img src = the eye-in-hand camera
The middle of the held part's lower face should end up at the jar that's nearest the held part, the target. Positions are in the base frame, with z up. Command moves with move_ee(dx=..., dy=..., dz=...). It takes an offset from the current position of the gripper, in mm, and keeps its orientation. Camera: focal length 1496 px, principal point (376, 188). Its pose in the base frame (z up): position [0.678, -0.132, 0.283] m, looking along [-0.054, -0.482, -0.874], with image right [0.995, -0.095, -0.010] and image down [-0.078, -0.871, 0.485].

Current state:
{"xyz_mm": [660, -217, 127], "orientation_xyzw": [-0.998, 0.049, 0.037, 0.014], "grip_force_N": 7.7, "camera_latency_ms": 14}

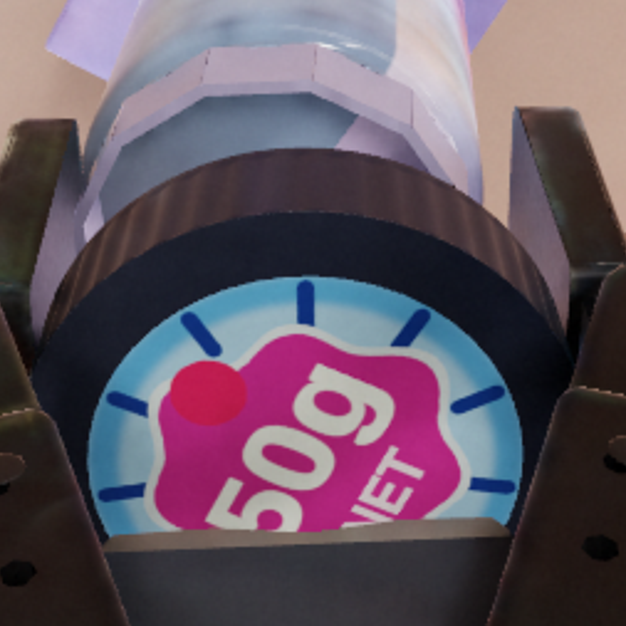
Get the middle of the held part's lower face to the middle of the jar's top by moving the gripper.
move_ee(dx=-5, dy=0, dz=-24)
